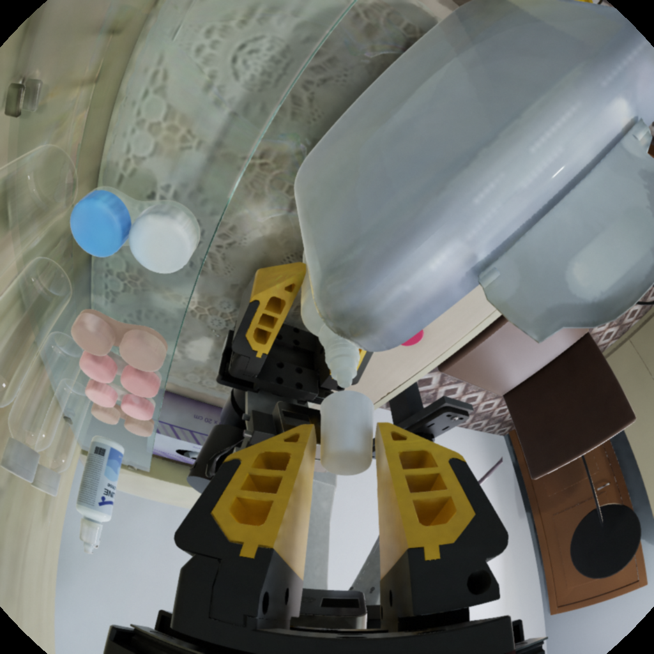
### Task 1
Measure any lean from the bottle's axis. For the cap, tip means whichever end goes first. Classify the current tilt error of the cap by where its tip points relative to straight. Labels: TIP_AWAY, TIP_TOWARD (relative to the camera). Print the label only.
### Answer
TIP_AWAY
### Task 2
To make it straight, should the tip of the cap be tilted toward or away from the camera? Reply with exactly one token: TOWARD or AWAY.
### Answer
TOWARD
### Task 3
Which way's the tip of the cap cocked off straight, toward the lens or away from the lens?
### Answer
Away
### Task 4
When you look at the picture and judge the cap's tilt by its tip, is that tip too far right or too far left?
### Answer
The tip is too far right.
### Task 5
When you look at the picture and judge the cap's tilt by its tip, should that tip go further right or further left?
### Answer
The tip should go further left.
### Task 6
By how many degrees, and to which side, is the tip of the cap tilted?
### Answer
5° to the right
